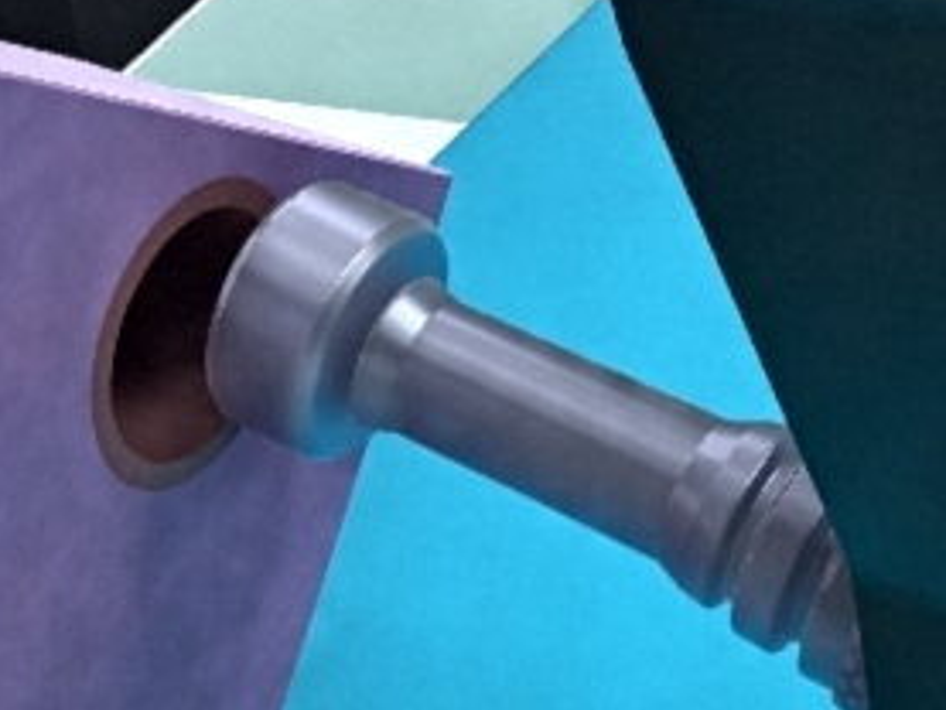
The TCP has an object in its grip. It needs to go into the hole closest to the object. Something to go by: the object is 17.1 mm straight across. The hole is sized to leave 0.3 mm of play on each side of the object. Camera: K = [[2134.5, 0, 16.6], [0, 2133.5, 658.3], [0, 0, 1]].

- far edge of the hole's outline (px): (262, 360)

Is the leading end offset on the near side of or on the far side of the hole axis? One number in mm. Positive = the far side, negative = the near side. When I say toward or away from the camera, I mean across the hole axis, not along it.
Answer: 3.7

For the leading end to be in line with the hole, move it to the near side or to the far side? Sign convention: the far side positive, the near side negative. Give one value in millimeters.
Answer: -3.7

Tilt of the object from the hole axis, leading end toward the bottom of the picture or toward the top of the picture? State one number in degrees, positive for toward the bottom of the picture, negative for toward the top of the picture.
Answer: -4

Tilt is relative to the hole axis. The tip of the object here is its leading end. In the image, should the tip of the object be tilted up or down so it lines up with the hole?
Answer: down

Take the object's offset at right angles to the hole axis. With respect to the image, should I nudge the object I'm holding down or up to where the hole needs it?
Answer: down

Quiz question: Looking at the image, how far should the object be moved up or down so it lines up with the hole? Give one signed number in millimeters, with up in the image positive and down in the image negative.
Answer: -4.3 mm
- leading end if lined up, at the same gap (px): (226, 348)
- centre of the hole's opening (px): (197, 337)

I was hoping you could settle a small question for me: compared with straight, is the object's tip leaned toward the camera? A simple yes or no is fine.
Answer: Yes
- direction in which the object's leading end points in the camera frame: [-0.76, -0.46, 0.47]
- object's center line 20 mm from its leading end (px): (536, 418)
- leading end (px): (276, 298)
